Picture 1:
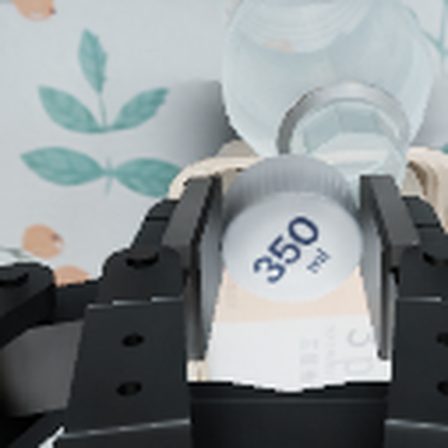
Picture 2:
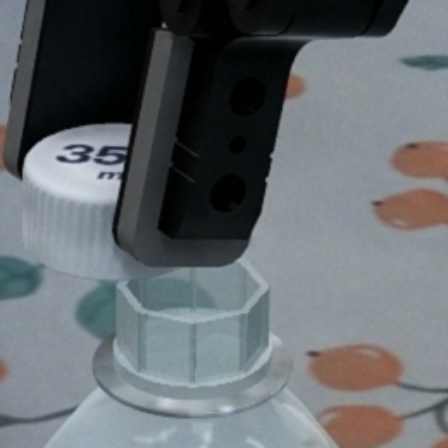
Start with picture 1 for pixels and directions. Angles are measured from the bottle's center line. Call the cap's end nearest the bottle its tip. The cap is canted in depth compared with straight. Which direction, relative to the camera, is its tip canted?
Away from the camera

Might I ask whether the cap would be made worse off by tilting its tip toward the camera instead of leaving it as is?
No

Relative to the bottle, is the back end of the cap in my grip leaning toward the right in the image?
No

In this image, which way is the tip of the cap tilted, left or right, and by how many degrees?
Right, 2 degrees

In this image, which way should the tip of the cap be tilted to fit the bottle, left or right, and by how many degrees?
Left, 2 degrees

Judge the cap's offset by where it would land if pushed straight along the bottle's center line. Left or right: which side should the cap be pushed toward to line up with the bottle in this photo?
right

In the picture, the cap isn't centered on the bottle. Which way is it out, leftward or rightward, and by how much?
Leftward, 16 mm

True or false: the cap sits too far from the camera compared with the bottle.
True

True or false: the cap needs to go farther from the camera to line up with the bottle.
False

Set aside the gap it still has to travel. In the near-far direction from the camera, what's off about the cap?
It's too far from the camera.
